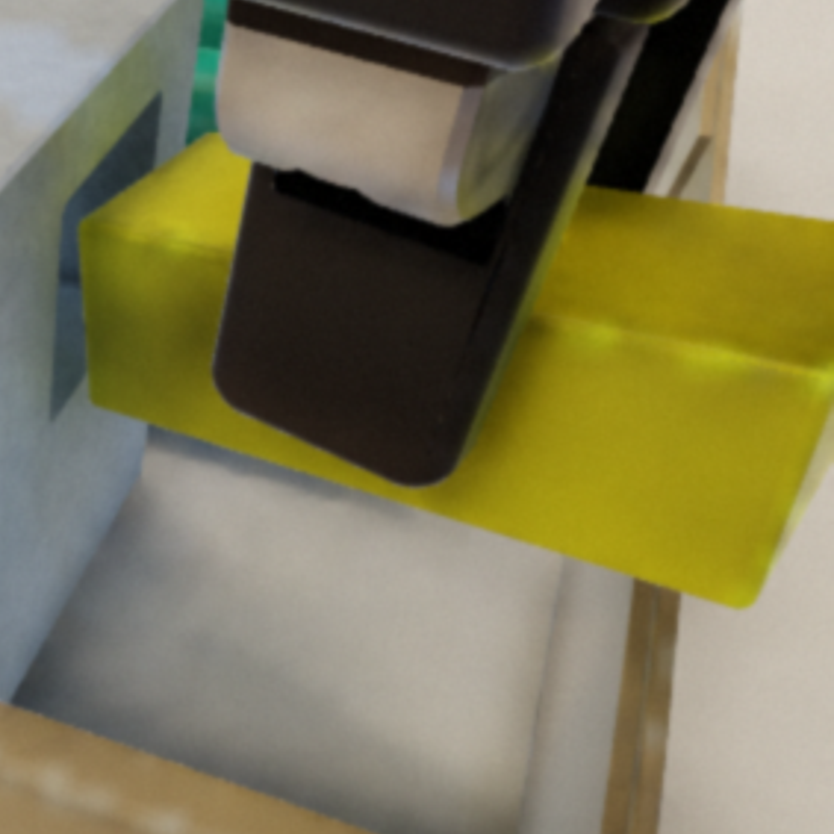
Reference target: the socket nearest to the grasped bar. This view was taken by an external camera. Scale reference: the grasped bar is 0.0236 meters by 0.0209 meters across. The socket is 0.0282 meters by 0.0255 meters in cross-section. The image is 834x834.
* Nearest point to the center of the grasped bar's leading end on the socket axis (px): [145, 266]
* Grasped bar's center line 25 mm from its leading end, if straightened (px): [394, 323]
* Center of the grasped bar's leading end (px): [145, 268]

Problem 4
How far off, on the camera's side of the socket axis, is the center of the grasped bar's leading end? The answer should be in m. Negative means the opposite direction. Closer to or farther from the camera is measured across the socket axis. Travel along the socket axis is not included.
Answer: -0.0001
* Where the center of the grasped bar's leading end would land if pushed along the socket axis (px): [105, 259]
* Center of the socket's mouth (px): [106, 257]
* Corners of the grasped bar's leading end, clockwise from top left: [71, 220], [207, 127], [206, 307], [84, 408]

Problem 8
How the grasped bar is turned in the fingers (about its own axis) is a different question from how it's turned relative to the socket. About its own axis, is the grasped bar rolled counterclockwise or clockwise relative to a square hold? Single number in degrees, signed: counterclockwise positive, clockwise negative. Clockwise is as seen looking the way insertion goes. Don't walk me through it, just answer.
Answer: -0.2
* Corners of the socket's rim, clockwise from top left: [163, 85], [139, 295], [48, 429], [62, 207]

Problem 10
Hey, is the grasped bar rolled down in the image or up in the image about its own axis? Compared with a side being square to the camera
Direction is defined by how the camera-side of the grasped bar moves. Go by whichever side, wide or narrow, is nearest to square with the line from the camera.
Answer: Down

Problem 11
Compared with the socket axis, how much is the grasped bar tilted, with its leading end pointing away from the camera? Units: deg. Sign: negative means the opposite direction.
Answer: 16.6

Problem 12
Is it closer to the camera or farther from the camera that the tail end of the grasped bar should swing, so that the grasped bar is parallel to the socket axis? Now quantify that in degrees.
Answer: 16.6 degrees farther
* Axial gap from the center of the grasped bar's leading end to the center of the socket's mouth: 0.0044 m
